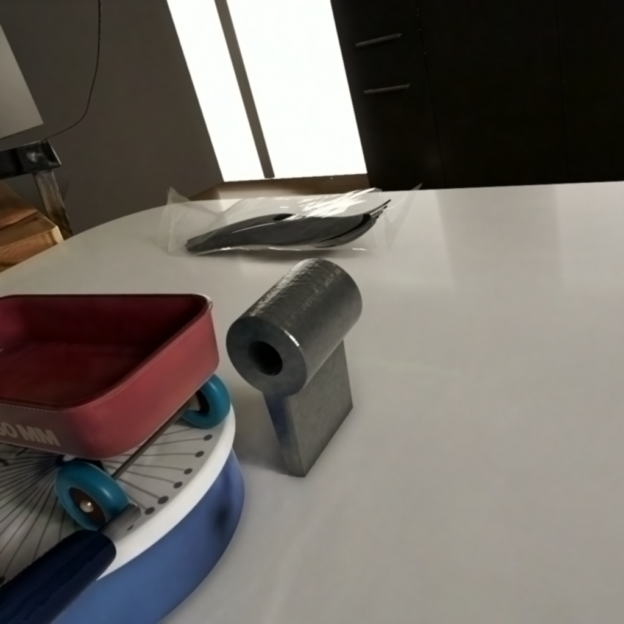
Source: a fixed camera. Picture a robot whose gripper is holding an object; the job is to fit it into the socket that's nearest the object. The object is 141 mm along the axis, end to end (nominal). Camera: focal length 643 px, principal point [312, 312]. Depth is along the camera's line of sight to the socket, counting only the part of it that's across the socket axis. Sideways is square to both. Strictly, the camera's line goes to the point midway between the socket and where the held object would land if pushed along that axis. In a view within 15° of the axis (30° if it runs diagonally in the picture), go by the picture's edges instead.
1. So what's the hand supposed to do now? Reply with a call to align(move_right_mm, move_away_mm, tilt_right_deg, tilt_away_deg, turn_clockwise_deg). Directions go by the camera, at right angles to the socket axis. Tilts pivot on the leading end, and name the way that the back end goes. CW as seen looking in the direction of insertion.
align(-2.1, 2.0, 6, 5, 0)
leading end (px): [137, 508]
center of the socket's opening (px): [265, 358]
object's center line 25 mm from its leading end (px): [45, 588]
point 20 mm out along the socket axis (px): [226, 399]
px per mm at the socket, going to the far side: 2.3
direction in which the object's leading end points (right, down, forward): [0.49, -0.38, 0.79]
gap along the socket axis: 59.4 mm
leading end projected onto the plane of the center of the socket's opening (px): [273, 360]
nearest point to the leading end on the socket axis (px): [127, 504]
